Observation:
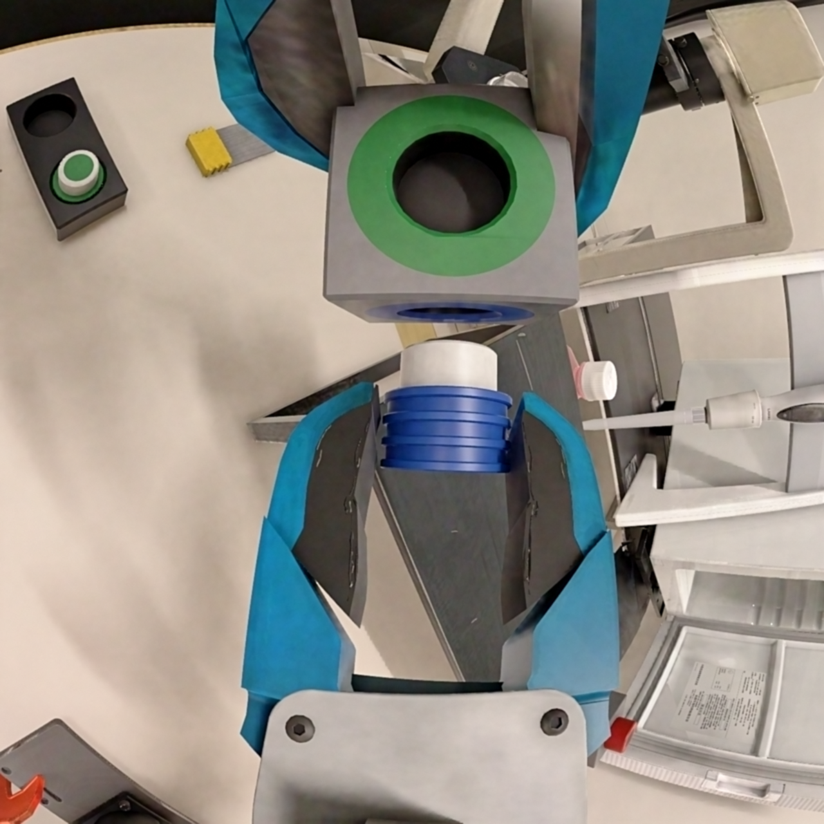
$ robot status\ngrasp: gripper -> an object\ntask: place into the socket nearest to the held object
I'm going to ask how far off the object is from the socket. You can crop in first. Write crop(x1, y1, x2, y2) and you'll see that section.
crop(300, 230, 590, 520)
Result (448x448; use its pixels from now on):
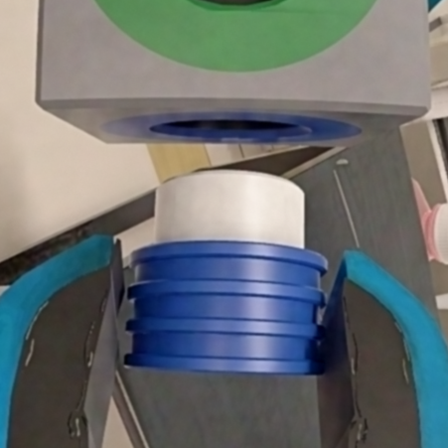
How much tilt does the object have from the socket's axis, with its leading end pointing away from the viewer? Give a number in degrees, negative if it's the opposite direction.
14
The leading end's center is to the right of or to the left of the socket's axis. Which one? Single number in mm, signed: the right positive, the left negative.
0.0
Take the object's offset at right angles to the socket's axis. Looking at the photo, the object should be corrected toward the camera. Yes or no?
No
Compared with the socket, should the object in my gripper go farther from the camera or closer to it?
It should go farther from the camera.
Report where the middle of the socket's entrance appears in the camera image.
(230, 130)
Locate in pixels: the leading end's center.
(230, 190)
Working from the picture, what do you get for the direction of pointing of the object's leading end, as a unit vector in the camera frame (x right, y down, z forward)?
[0.04, -0.99, 0.12]
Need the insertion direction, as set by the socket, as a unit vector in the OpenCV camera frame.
[0.01, -0.99, -0.12]
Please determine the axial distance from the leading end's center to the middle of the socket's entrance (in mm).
13.6
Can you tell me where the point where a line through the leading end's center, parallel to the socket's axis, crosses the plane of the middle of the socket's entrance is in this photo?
(230, 128)
